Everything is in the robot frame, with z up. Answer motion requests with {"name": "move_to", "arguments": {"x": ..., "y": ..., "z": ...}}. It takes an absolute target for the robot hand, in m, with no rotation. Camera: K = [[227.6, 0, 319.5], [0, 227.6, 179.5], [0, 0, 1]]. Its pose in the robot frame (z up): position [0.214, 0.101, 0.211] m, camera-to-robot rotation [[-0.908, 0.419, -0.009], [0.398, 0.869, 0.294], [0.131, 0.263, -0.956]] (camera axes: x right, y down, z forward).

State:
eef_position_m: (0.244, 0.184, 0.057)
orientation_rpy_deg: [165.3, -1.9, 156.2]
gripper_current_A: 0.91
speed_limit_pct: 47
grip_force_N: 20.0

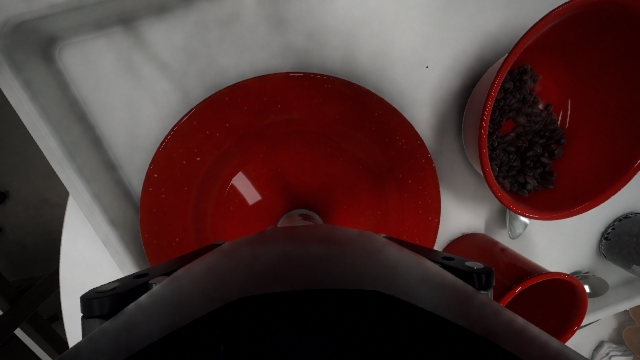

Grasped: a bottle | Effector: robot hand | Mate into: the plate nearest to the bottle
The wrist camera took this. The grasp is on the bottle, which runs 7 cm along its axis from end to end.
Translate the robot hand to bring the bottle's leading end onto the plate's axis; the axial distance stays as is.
{"name": "move_to", "arguments": {"x": 0.241, "y": 0.182, "z": 0.057}}
